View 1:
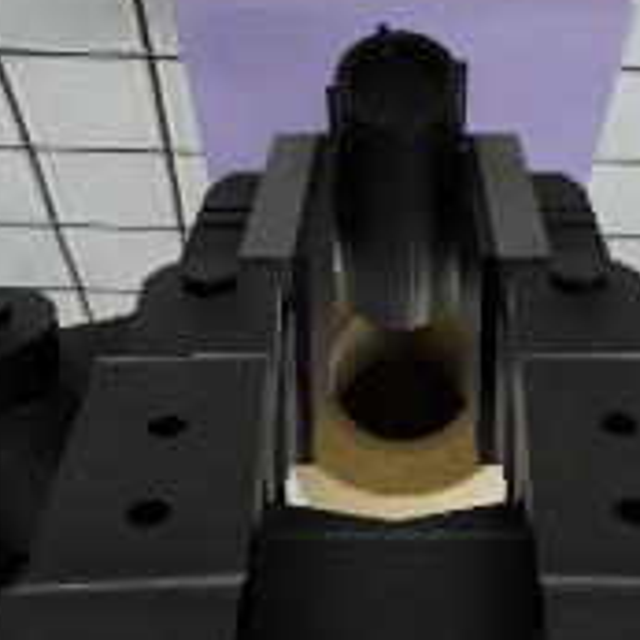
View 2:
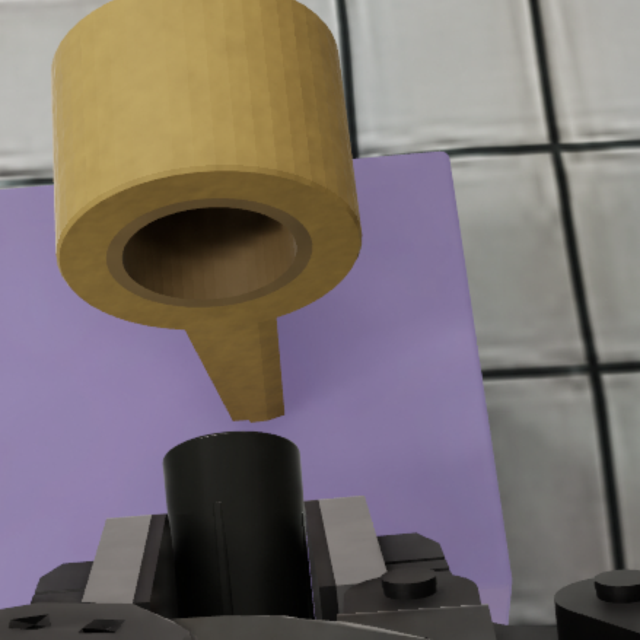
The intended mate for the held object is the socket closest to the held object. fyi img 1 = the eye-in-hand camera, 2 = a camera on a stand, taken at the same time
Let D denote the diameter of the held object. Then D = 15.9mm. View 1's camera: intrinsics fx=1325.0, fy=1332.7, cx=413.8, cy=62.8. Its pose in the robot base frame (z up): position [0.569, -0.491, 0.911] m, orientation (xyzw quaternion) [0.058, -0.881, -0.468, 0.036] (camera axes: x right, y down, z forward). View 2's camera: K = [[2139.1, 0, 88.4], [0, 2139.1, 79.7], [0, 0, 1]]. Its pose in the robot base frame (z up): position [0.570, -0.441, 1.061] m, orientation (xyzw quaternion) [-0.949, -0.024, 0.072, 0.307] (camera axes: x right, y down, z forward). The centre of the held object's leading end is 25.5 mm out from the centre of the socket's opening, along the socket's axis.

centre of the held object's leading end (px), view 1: [398, 276]
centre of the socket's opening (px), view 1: [402, 369]
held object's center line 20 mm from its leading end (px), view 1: [398, 191]
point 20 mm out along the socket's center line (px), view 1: [402, 314]
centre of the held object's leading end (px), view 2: [230, 456]
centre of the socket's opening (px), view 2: [209, 254]
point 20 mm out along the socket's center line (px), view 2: [220, 402]
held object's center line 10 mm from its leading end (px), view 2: [238, 540]
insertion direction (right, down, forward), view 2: [-0.03, -0.80, 0.59]
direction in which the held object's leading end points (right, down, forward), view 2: [-0.05, -0.85, 0.52]
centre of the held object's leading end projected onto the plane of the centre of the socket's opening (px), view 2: [215, 267]
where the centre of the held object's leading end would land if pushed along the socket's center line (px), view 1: [398, 350]

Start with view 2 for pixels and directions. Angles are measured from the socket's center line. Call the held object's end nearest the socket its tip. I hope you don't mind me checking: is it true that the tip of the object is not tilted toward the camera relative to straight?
No

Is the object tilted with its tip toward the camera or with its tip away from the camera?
It's tilted 5.0° with its tip toward the camera.

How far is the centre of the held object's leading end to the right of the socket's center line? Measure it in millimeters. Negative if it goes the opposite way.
0.7

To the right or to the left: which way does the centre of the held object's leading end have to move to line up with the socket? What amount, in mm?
0.7 mm left

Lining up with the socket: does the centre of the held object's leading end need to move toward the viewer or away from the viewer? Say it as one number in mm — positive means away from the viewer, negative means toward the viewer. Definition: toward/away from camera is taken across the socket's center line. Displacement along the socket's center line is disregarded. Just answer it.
-2.9

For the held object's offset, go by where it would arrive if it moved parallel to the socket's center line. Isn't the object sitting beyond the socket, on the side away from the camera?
Yes

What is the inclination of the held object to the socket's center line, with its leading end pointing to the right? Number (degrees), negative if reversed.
-0.4

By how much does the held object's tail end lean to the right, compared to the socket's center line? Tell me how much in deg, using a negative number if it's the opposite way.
0.4
